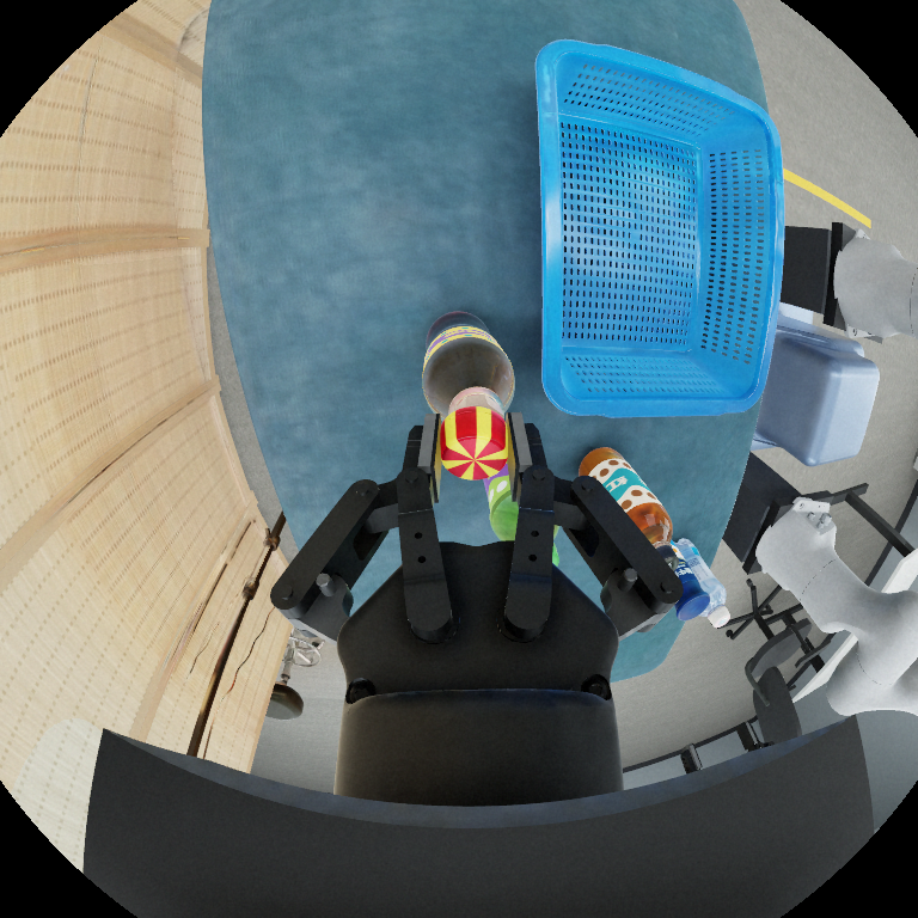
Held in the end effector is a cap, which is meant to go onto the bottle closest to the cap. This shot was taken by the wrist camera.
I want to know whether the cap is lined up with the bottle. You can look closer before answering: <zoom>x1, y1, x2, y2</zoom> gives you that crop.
<zoom>410, 350, 540, 480</zoom>
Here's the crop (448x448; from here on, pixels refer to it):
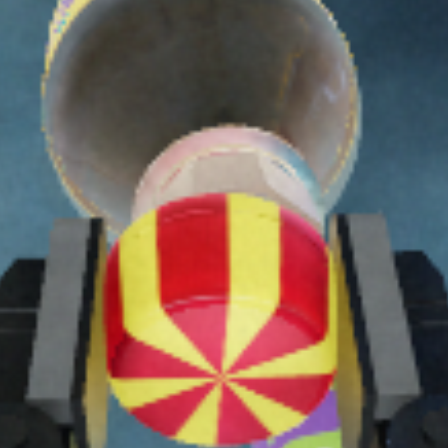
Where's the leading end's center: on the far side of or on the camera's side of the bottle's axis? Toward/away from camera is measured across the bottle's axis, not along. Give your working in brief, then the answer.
Leading end at (219, 281), bottle at (241, 268)
Gap along the axis ≈ 9.3 mm
Pushed straight on, it lands at (214, 255)
Its miss has a component of 18.8 px towards the camera
Scale that way ≈ 6.35 px/mm
Offset = 18.8 / 6.35 = 3.0 mm
Answer: Camera's side
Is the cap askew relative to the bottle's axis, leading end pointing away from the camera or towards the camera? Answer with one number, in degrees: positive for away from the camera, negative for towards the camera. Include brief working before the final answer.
If it were straight, the cap would be seen about 25° from end-on
It's seen about 43° from end-on
Its back end leans 43 - 25 = 18° away from the camera, so its leading end points towards the camera
Answer: -18
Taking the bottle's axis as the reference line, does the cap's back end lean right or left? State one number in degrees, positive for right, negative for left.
-7
